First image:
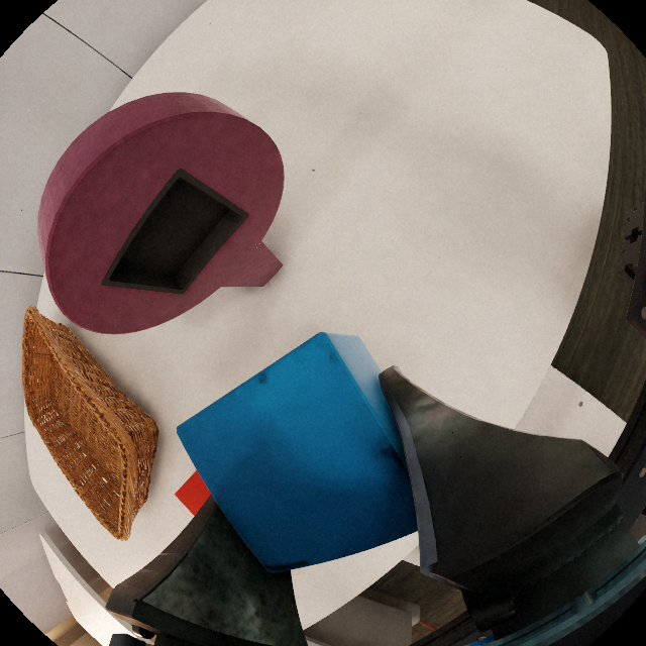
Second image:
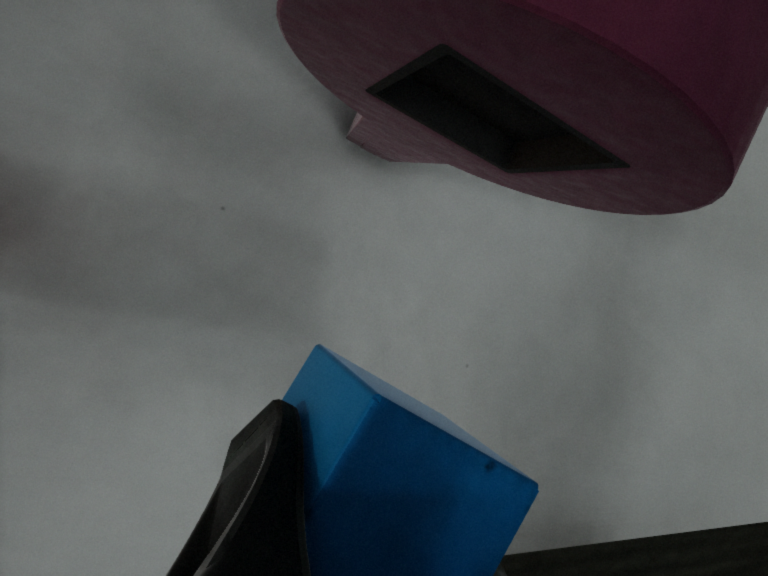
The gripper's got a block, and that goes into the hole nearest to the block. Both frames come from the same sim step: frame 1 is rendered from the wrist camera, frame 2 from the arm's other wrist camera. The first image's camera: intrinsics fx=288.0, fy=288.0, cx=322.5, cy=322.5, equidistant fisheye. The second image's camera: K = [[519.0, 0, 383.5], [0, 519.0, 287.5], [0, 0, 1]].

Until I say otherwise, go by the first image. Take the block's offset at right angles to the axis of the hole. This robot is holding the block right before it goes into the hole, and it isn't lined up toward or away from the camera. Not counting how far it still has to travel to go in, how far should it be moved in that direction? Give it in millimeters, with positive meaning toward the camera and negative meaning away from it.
-20.9 mm
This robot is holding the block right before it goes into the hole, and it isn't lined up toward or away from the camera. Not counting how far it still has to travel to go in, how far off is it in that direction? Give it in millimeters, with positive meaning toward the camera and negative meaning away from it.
+20.9 mm
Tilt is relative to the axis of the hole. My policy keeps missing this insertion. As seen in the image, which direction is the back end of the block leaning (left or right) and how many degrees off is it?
Left, 10.8 degrees
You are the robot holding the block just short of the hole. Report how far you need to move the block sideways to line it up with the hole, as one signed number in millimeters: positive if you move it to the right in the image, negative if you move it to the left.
+2.0 mm
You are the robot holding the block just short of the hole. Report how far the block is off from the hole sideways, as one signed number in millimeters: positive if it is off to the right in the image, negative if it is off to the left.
-2.0 mm
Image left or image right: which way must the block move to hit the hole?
Image right
